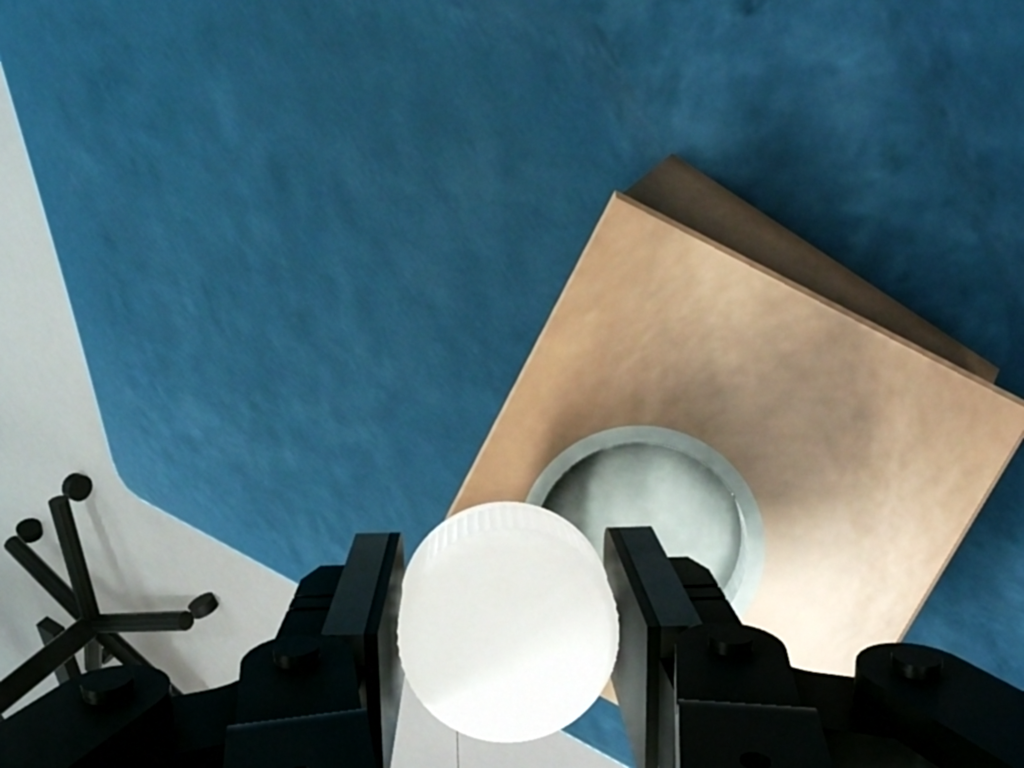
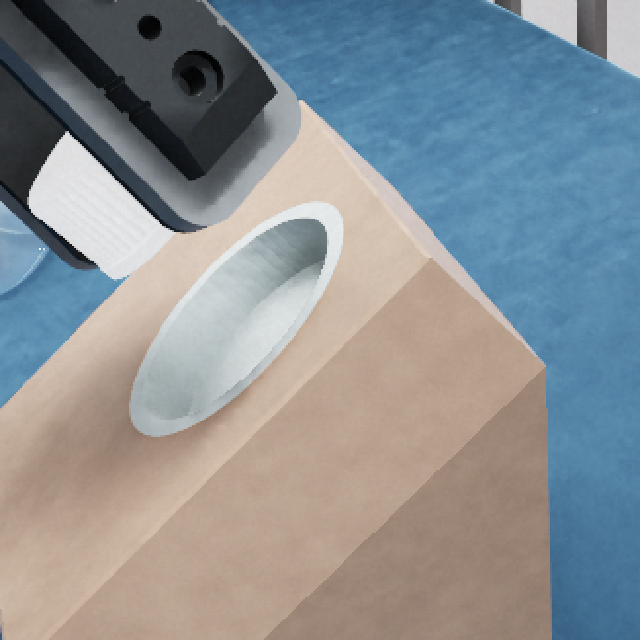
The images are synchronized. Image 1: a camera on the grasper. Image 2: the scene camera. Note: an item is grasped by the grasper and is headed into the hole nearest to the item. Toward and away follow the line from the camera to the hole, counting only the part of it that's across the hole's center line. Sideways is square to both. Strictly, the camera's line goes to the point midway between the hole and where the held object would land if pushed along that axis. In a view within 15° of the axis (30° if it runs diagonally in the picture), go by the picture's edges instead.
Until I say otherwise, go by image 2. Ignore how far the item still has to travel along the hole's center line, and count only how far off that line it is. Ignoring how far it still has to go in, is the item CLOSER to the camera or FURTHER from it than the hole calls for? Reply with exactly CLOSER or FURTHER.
CLOSER

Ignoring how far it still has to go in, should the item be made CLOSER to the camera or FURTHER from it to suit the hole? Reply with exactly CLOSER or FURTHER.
FURTHER

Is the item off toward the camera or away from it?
toward

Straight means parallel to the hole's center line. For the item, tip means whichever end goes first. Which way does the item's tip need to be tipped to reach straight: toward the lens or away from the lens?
Away from the lens, by 7.4°.

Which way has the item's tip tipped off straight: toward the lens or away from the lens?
Toward the lens, by 7.4°.

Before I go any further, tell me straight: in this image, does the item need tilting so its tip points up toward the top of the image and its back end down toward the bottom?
No

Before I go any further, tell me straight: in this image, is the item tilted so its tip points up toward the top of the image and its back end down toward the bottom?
Yes

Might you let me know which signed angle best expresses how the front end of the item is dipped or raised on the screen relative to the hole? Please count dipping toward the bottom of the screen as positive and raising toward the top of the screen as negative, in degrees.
-3.2°

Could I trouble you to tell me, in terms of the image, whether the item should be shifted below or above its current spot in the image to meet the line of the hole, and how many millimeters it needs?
Below, 10 mm

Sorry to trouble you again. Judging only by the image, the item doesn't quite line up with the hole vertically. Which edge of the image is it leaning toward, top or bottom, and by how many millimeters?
Top, 10 mm

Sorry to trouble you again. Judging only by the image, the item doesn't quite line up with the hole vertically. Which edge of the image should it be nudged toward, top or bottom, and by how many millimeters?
Bottom, 10 mm
